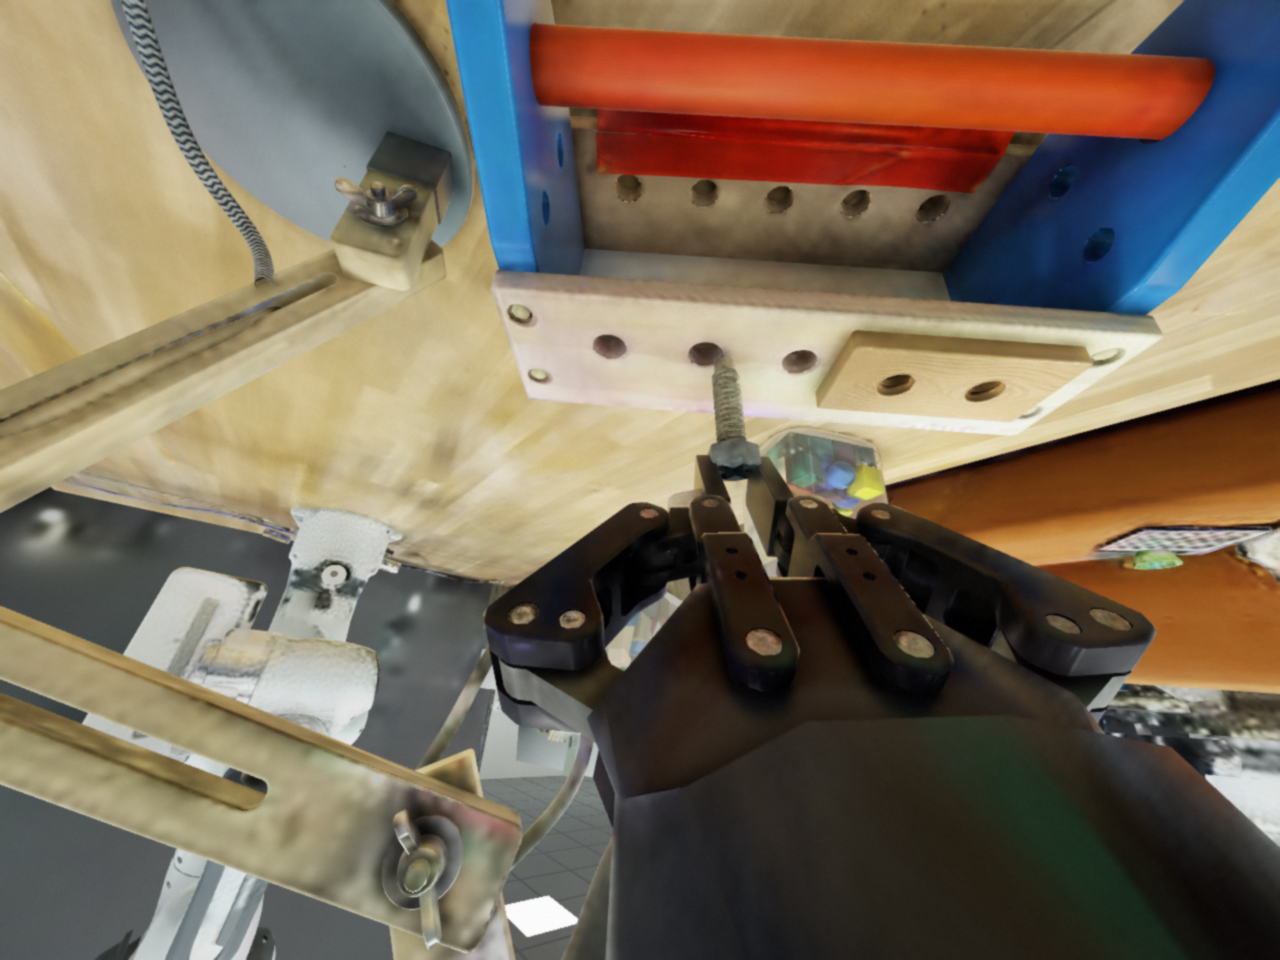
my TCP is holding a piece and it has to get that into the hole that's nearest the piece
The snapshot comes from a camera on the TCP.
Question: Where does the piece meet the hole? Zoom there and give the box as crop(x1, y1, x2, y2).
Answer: crop(650, 320, 790, 460)
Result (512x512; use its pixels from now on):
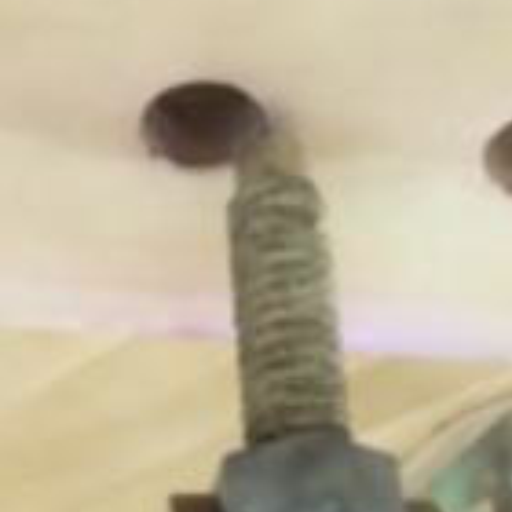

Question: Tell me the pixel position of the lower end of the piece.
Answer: [270, 154]

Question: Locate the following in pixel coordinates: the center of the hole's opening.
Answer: [201, 127]

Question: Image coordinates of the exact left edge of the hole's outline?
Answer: [139, 129]

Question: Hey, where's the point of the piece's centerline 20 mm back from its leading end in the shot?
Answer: [284, 301]

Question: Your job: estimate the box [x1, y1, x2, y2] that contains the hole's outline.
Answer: [140, 83, 263, 167]

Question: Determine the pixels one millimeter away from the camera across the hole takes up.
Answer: 6.0

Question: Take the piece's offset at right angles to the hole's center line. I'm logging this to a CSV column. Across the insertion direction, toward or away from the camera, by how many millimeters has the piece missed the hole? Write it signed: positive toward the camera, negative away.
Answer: -2.1

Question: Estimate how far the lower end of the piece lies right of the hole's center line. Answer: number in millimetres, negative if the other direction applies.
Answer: 8.0

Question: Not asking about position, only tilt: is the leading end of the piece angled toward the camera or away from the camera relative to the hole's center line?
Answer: toward

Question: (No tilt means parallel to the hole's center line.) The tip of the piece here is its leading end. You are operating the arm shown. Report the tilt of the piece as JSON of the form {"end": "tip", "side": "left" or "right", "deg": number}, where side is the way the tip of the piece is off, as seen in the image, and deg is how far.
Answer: {"end": "tip", "side": "left", "deg": 4}

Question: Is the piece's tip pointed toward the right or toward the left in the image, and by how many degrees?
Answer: Toward the left, 4°
